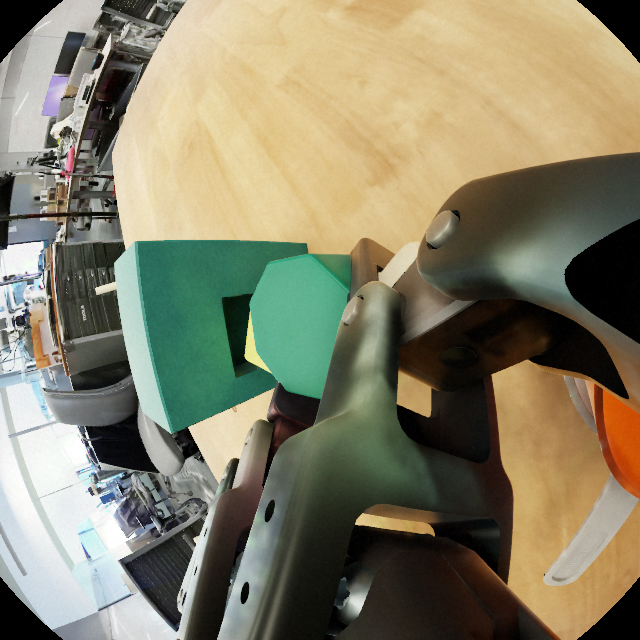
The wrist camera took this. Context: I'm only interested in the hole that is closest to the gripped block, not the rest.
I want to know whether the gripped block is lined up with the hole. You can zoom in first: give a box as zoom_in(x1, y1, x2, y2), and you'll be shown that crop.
zoom_in(50, 180, 350, 480)
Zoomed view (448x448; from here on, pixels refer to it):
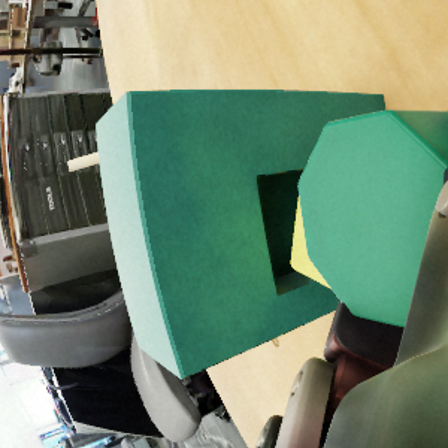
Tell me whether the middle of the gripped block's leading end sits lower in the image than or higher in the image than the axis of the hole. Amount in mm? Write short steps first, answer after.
Leading end at (363,205), hole at (312,224)
Gap along the axis ≈ 43.1 mm
Pushed straight in, it lands at (261,212)
Its miss has a component of 14.3 px up in the image
Scale that way ≈ 3.1 px/mm
Offset = 14.3 / 3.1 = 4.6 mm
So: Higher, 4.6 mm
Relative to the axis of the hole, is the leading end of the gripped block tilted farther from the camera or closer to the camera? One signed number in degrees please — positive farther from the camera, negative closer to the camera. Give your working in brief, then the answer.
If it were straight, the gripped block would be seen about 47° from end-on
It's seen about 46° from end-on
Its tail end leans 47 - 46 = 1° closer to the camera, so its leading end points farther from the camera
So: +1
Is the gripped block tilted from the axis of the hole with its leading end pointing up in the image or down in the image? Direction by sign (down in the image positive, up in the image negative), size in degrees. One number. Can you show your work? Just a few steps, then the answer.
Leading end at (363,205)
20 mm back along its center line: (434,205)
If it were straight, that would be at (435,201)
The difference has a component of 4.1 px down in the image
At about 4.88 px/mm, that's 4.1 / 4.88 = 0.8 mm
Its tail end leans asin(0.8 / 20) = 2° that way, so its leading end points up in the image
So: -2
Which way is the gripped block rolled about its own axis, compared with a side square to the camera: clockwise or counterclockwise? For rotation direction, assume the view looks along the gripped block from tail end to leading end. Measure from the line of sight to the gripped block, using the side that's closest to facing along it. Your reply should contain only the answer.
Counterclockwise
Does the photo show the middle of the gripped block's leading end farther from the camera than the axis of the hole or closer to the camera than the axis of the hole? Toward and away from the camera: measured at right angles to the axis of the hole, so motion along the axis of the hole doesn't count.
Closer
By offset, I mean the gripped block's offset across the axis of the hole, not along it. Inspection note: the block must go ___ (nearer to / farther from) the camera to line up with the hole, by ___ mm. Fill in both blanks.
Farther from, 20.4 mm
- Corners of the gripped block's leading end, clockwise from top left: (294,176), (408,160), (415,227), (307,264)
